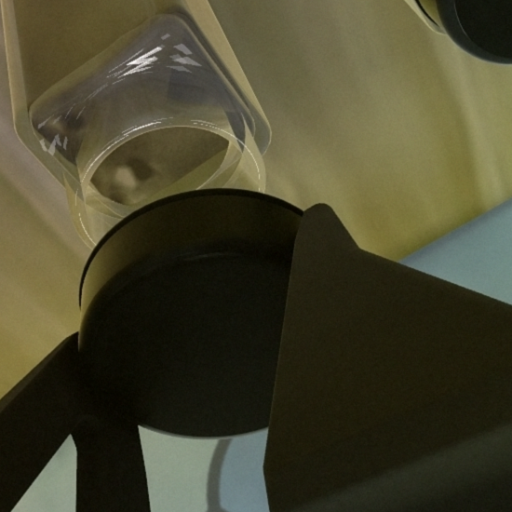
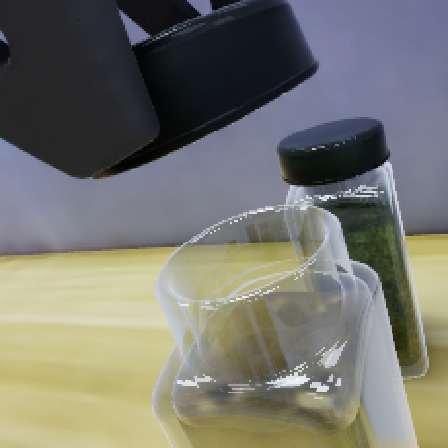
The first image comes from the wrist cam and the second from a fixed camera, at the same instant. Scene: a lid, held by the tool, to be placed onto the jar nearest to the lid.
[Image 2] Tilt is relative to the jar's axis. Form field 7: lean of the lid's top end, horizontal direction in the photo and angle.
Left, 11°
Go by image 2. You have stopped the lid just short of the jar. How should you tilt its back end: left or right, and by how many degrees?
Right, 11°
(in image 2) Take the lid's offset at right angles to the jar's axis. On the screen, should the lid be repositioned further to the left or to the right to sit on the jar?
It should be repositioned further to the left.
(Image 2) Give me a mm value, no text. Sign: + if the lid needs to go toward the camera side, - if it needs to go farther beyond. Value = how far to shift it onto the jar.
1.2
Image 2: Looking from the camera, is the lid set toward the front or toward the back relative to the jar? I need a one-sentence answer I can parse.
It is set toward the back.
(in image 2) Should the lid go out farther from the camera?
No
